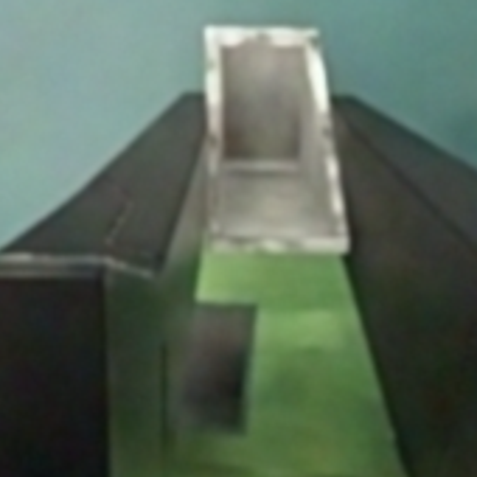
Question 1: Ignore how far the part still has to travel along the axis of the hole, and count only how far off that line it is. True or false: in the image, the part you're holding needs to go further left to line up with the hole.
True

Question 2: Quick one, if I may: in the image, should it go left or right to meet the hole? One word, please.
left

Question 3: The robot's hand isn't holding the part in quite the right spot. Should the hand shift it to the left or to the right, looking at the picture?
It should shift it to the left.

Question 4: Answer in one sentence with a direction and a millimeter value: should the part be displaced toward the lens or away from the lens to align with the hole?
It should be displaced 5.3 mm toward the lens.

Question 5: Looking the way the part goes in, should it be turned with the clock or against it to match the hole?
With it
